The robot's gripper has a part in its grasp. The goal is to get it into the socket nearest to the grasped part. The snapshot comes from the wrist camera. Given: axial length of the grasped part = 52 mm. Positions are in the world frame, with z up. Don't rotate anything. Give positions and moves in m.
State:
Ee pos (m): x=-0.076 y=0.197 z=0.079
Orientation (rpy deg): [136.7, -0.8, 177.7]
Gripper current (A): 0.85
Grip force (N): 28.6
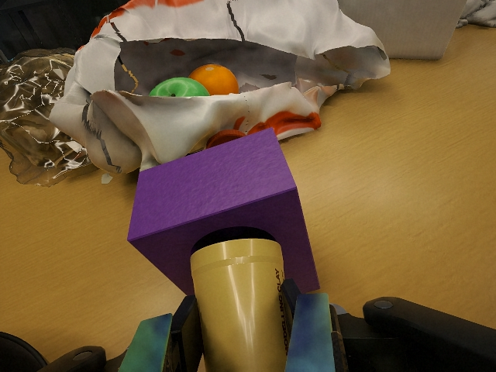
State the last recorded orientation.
[136.7, -0.8, 177.7]

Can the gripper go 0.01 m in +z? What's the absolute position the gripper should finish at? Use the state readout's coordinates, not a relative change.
x=-0.076 y=0.197 z=0.089
